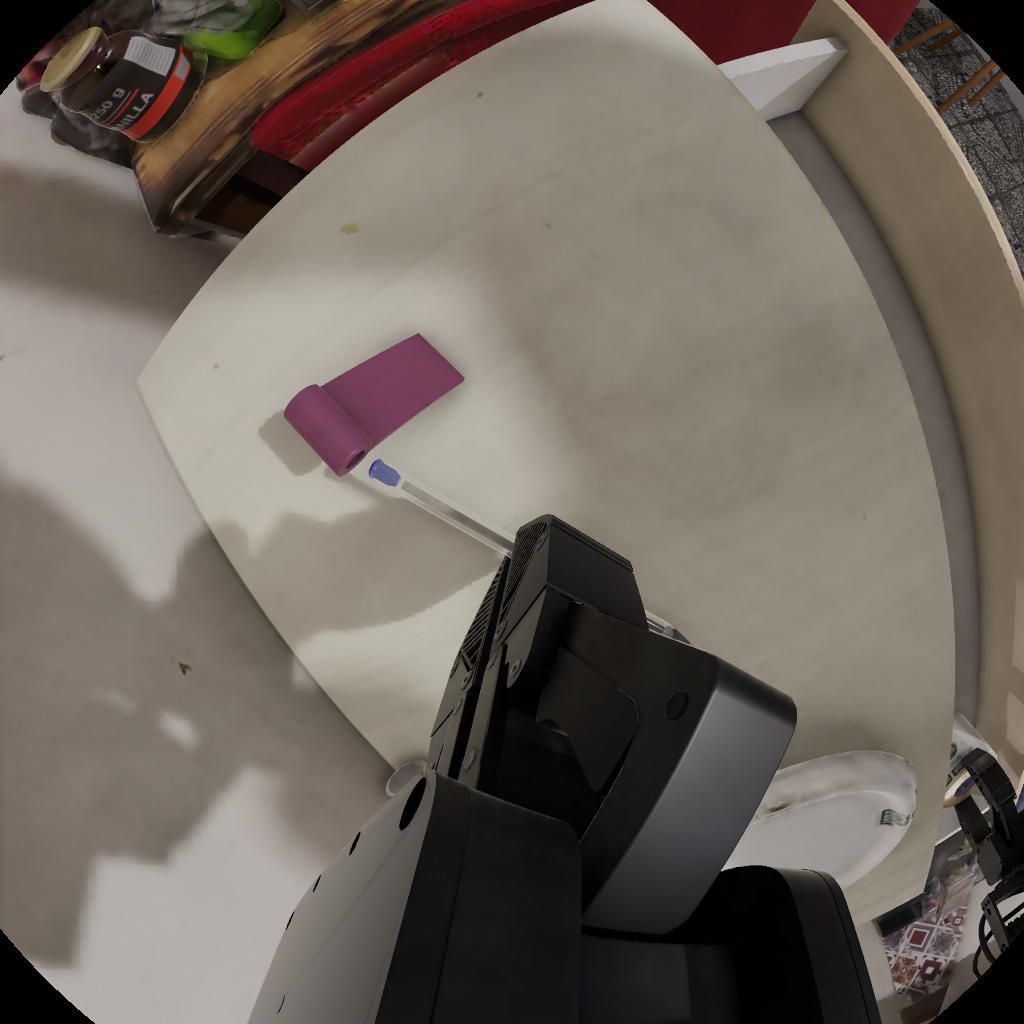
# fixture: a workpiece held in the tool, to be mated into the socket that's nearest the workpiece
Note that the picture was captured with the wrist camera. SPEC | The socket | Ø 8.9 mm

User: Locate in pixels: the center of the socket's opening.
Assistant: (355, 459)
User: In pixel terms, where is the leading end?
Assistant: (372, 466)
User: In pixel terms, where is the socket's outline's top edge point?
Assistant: (364, 450)
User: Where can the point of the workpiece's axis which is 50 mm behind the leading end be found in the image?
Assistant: (493, 536)
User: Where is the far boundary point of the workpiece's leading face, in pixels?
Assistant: (373, 468)
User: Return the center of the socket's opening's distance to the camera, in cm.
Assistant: 15.8 cm
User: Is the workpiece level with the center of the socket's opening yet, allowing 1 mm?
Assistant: No
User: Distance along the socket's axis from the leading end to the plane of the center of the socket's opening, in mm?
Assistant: 4.6 mm
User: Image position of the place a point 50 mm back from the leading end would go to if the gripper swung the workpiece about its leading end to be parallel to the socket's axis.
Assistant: (471, 566)
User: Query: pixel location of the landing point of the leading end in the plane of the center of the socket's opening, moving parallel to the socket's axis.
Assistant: (363, 457)
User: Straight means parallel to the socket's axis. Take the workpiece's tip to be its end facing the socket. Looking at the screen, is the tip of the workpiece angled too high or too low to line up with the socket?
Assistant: Too low
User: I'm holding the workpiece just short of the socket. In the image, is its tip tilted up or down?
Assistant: Down
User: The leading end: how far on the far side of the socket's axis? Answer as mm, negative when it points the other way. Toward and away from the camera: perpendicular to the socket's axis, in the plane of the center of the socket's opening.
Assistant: 7.0
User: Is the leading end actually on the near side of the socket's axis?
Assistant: No
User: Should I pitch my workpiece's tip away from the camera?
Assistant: No.
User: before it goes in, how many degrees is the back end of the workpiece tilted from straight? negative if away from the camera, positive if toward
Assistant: +2°
